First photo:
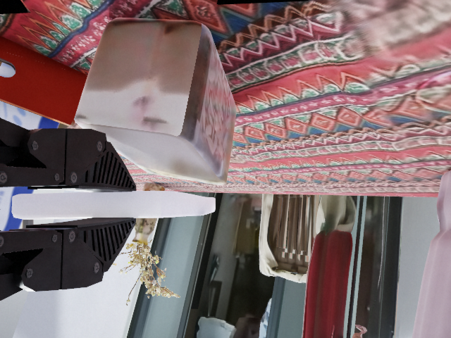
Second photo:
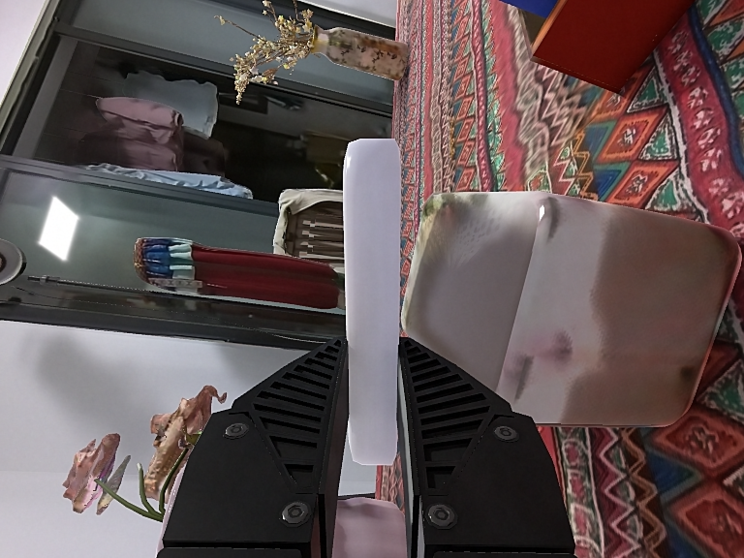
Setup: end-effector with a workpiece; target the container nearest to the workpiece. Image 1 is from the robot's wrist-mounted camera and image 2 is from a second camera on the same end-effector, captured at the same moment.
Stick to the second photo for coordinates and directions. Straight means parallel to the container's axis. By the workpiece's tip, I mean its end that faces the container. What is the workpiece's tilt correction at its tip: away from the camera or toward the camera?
The tip needs 13° away from the camera.
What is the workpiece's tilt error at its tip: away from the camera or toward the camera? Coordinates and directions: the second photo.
The tip is off by 13° toward the camera.
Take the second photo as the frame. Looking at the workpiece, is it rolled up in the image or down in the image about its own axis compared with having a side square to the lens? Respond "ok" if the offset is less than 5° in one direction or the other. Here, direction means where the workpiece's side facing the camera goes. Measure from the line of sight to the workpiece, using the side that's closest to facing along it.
down
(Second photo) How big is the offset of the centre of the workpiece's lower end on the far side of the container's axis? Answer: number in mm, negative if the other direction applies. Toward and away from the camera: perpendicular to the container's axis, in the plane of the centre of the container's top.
-17
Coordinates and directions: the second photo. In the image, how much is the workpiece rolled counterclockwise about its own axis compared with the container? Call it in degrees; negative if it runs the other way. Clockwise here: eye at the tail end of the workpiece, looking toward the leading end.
-4
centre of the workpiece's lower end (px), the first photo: (130, 194)
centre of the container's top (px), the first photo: (162, 159)
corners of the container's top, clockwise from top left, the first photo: (67, 118), (186, 133), (227, 186), (148, 174)
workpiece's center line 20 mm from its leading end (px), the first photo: (130, 216)
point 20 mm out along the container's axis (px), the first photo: (157, 178)
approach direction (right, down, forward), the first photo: [0.21, -0.94, 0.26]
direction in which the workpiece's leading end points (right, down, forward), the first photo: [-0.02, -0.99, 0.11]
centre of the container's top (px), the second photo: (449, 281)
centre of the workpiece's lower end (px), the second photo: (391, 251)
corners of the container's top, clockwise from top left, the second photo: (424, 193), (554, 191), (493, 437), (398, 325)
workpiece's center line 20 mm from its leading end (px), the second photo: (351, 251)
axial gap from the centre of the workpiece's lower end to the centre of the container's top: 42 mm
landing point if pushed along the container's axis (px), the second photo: (466, 263)
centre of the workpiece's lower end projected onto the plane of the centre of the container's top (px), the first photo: (143, 151)
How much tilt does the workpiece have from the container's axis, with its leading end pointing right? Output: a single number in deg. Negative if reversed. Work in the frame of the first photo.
-15
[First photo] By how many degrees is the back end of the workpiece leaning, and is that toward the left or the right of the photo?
15°, toward the right.
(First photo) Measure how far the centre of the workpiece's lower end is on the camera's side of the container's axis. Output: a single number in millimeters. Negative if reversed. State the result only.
7
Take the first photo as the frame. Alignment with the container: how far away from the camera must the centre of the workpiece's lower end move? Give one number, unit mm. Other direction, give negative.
7
